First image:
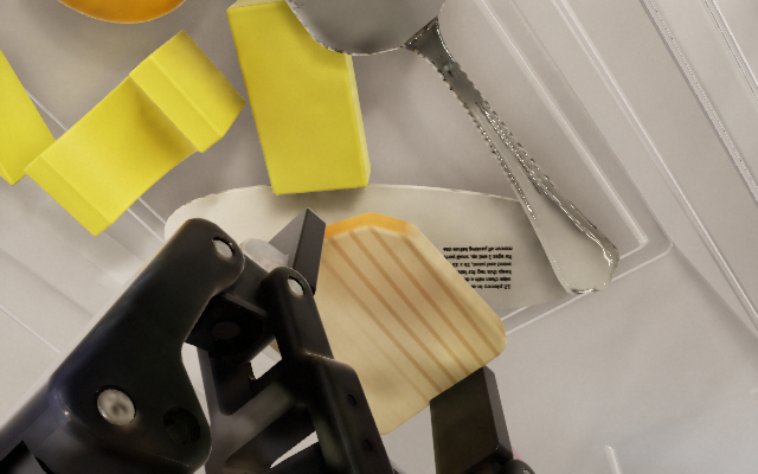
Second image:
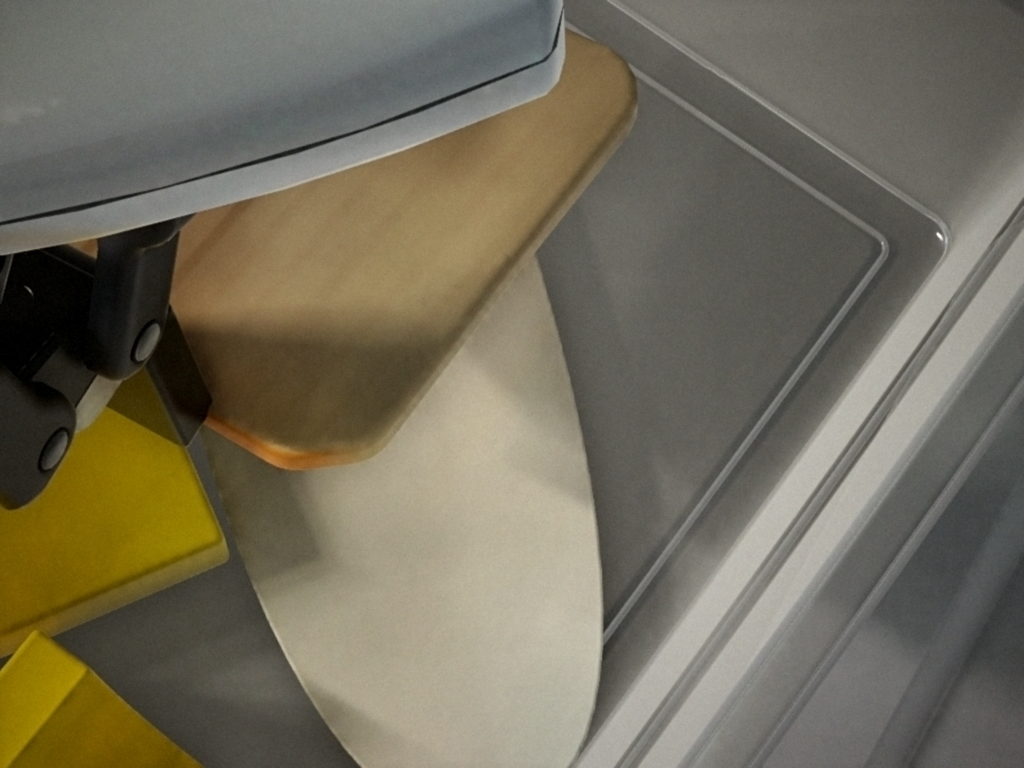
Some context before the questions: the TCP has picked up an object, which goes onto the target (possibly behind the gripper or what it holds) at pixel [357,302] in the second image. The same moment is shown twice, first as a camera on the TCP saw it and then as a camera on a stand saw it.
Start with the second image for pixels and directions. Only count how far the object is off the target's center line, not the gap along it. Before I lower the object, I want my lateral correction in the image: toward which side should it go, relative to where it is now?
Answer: The right.

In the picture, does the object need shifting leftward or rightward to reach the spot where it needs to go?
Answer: It needs shifting rightward.

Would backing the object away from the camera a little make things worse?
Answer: Yes

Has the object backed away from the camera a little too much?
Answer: Yes
